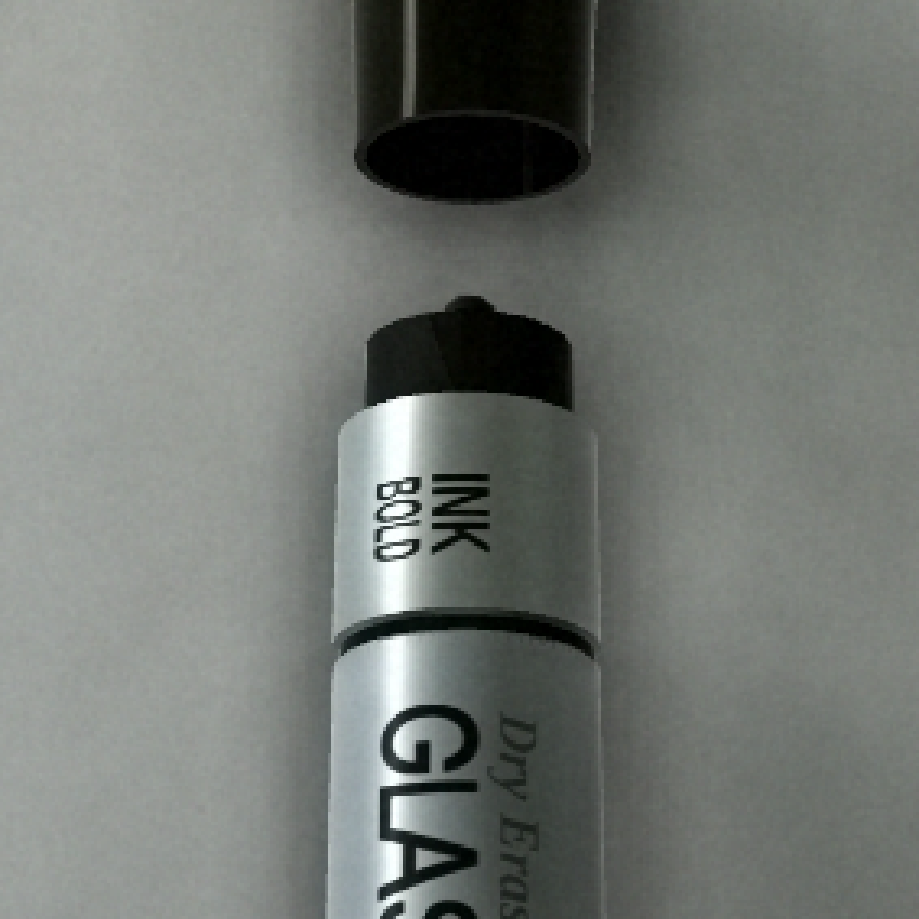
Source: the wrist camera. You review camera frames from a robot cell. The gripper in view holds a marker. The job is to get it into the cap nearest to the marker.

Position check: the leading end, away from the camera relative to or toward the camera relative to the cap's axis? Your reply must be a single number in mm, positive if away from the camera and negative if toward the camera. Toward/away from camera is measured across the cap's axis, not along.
-4.8

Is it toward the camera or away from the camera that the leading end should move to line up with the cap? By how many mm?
away, 4.8 mm

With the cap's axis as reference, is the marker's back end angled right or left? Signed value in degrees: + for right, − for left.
0

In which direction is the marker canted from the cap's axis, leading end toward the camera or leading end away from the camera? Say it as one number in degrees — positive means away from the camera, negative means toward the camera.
3

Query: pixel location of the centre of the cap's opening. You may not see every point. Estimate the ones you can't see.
(472, 158)

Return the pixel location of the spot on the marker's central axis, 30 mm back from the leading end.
(467, 767)

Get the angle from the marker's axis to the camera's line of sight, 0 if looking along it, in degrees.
66°

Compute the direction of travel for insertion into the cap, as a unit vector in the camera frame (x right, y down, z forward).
[0.01, -0.89, 0.46]

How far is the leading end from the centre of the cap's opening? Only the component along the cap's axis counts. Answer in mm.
11.6 mm

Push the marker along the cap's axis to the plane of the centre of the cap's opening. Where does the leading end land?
(469, 130)

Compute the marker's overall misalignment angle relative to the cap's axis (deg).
3°
